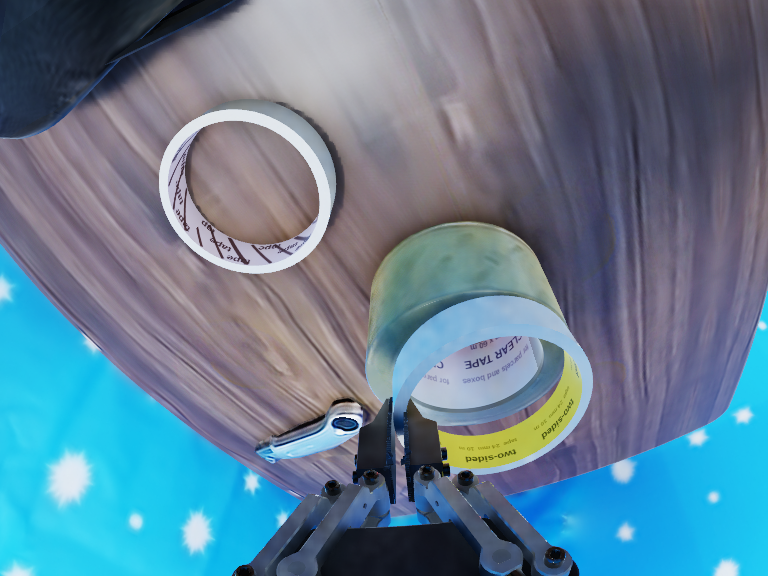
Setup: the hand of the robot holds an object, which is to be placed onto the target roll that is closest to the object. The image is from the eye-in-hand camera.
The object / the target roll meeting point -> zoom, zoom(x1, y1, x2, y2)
zoom(370, 150, 750, 530)
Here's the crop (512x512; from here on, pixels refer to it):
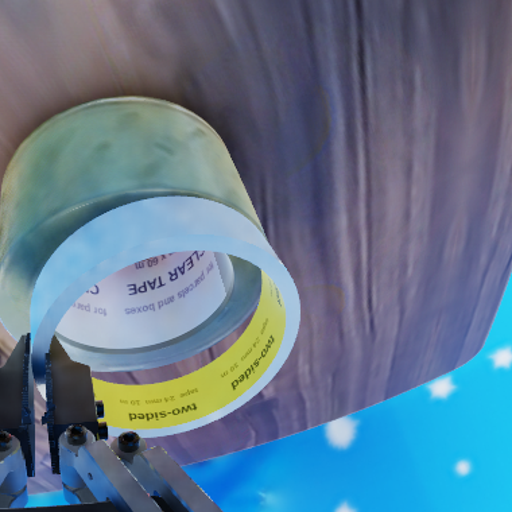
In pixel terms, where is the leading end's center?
(157, 309)
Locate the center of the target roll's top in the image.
(136, 300)
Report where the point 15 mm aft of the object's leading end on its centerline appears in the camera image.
(166, 335)
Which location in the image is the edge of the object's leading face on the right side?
(275, 277)
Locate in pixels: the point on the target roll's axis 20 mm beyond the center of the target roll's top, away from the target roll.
(142, 341)
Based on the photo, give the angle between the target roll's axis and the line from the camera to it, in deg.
53
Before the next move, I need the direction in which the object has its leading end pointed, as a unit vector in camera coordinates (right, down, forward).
[0.00, -0.44, 0.90]
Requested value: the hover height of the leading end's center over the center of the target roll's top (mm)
14.4
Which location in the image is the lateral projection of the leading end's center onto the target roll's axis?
(140, 329)
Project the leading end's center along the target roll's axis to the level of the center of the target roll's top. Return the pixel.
(151, 279)
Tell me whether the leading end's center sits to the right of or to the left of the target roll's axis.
right
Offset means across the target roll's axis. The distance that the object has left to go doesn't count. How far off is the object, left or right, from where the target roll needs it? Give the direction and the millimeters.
7.5 mm right
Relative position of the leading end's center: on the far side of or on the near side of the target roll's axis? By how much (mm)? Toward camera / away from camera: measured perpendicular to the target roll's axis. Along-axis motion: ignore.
11.1 mm to the near side
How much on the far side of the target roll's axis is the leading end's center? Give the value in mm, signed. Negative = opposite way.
-11.1
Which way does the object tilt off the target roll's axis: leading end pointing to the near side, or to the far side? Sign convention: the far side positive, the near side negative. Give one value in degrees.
12
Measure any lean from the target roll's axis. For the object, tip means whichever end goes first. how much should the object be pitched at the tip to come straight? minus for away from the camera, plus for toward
+12°
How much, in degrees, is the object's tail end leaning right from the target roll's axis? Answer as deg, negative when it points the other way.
5
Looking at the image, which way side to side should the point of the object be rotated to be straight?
Right
